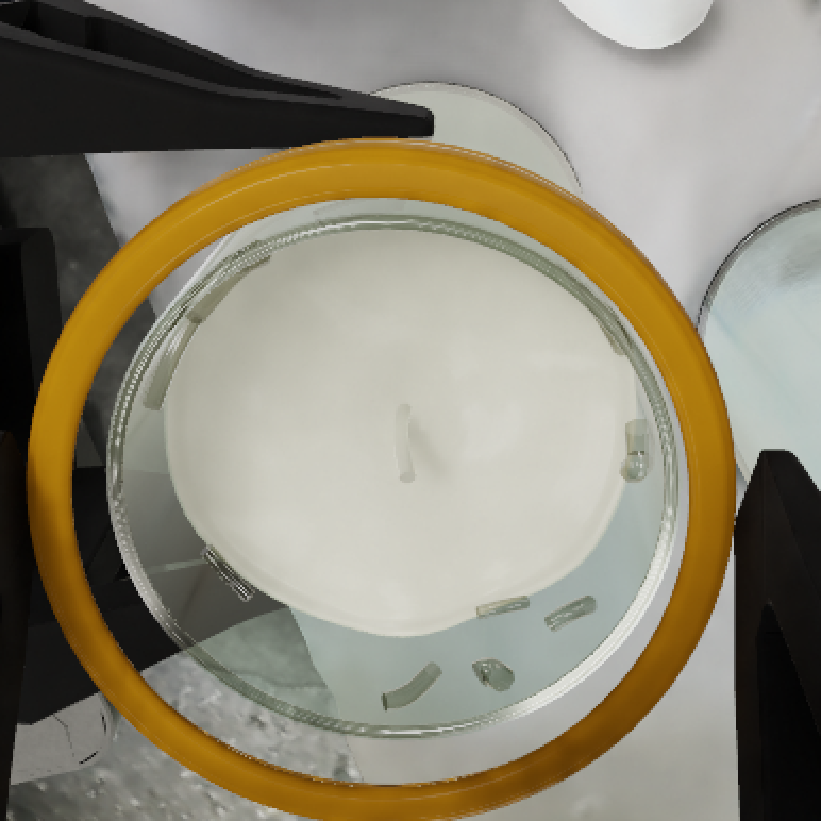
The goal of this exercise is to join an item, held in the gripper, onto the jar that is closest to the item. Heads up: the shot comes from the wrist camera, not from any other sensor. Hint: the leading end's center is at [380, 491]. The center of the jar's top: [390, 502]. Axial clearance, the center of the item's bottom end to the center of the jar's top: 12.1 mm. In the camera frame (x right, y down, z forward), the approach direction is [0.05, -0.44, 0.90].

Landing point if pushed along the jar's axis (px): [387, 449]
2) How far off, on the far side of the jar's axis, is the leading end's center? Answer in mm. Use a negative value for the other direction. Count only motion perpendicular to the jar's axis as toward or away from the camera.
-7
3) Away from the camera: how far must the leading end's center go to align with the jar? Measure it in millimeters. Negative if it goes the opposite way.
+7
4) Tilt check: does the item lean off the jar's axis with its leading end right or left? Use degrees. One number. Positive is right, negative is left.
-0.2
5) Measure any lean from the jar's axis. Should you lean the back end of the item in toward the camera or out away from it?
away
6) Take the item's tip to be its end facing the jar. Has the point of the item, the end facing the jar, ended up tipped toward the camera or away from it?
Away from it
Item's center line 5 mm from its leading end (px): [378, 505]
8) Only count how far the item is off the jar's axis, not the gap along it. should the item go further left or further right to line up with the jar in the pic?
further right
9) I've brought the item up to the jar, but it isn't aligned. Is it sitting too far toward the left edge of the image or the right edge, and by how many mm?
The left edge, 1 mm
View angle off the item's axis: 17.2°
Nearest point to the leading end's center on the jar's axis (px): [383, 547]
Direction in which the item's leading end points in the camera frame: [0.02, -0.33, 0.94]
